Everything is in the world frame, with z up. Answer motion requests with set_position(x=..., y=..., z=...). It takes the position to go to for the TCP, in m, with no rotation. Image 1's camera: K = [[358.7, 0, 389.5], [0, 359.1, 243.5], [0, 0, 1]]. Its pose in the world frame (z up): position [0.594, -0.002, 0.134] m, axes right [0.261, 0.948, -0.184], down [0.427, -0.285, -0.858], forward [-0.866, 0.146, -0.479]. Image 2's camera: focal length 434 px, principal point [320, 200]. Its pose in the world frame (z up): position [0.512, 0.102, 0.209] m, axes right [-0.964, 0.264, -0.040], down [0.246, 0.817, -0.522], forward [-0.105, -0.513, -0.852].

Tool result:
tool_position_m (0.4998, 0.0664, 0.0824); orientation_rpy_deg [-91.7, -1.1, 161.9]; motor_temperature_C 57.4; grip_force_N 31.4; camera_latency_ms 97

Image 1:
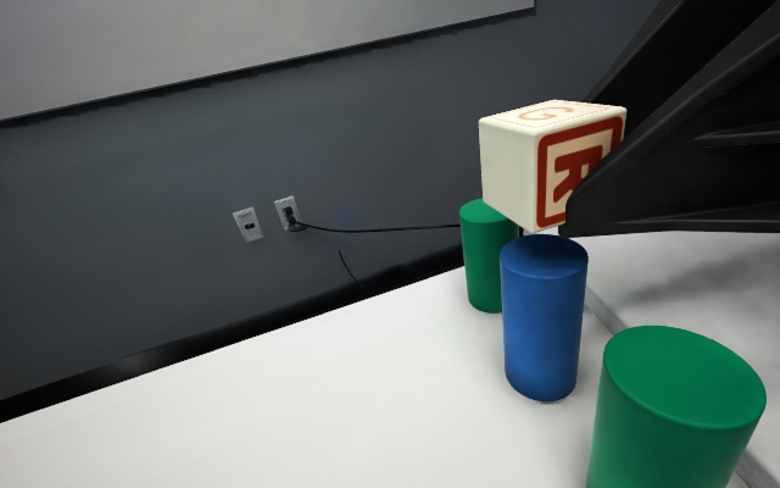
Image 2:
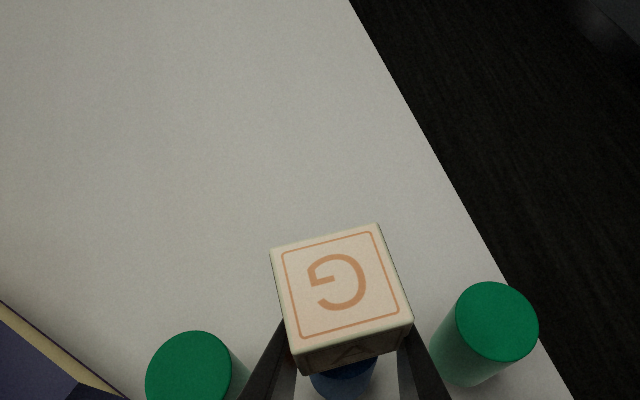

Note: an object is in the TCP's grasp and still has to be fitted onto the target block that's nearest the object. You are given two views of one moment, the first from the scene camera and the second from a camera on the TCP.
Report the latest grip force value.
31.4 N
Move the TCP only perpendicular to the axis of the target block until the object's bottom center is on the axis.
set_position(x=0.4998, y=0.0667, z=0.0824)
